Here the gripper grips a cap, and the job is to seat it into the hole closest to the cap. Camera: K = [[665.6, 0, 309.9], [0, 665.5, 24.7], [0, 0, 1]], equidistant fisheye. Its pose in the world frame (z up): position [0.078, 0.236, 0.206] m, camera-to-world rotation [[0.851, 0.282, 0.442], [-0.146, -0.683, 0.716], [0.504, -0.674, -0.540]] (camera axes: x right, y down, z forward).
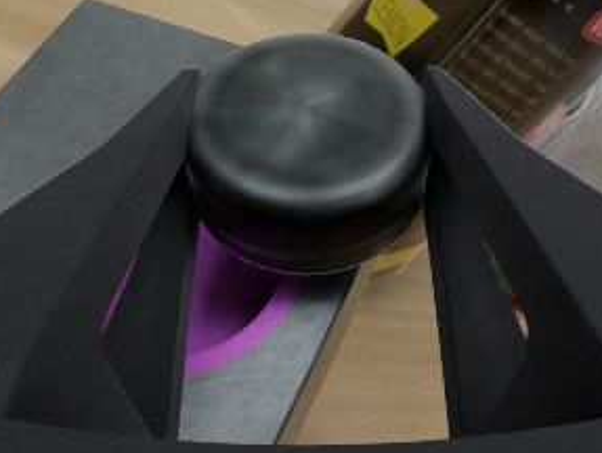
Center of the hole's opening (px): x=165, y=242
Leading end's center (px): x=308, y=175
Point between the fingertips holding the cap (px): x=312, y=93
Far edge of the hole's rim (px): x=150, y=147
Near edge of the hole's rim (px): x=185, y=355
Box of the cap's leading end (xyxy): [191, 93, 424, 276]
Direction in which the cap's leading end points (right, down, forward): [0.01, 0.78, 0.63]
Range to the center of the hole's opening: 12.9 cm
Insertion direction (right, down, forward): [0.03, 0.72, 0.69]
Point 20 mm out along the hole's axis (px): x=141, y=186
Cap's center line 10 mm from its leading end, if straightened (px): x=306, y=142
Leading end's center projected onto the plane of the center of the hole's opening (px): x=309, y=205
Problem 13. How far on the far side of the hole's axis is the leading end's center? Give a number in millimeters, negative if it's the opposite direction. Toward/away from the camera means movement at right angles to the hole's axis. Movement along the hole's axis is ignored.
1.0
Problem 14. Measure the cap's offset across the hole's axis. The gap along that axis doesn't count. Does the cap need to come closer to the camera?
Yes.
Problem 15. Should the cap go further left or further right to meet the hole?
left
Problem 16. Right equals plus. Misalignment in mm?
28.5 mm
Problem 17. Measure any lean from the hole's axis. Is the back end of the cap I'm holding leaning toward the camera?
No.
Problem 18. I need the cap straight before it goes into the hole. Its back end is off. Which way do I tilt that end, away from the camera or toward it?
Toward the camera.
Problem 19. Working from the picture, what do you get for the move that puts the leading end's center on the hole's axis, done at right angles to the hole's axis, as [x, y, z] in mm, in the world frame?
[-23.8, -4.4, -15.0]
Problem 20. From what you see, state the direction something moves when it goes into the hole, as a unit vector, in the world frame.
[0.53, 0.00, -0.85]
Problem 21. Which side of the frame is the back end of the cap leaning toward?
Right
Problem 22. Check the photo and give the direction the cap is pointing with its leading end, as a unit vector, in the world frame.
[0.51, -0.08, -0.86]
